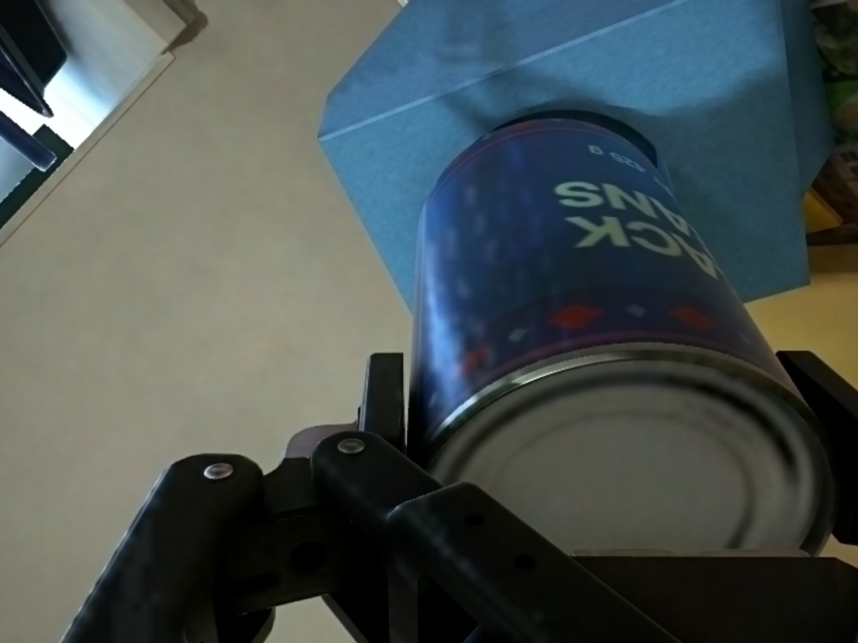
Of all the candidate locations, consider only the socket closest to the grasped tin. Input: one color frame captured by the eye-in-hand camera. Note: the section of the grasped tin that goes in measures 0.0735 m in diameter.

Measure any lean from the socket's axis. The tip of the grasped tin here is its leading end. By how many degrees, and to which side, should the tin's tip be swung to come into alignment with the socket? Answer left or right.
2 degrees, right

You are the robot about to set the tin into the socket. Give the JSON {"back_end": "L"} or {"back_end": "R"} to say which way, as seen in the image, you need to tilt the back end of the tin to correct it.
{"back_end": "L"}

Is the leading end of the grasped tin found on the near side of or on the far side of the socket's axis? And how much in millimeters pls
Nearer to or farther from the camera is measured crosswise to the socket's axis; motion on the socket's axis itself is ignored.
Near side, 13 mm

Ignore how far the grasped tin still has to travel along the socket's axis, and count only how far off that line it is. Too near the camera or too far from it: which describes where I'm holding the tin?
Too near the camera.

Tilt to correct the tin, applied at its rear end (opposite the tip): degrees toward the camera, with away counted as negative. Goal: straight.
-8°

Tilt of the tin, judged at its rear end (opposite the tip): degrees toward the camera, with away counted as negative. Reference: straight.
8°

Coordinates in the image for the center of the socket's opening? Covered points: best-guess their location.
[552, 221]

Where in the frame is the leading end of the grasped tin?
[543, 242]

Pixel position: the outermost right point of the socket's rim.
[673, 195]

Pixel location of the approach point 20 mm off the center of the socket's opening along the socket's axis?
[559, 256]

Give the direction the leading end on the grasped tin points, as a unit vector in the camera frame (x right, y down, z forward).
[0.01, -0.55, 0.84]

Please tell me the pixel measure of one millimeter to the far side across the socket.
2.6

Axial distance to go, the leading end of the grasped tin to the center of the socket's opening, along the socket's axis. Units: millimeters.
29 mm

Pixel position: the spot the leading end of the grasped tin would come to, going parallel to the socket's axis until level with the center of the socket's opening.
[533, 190]
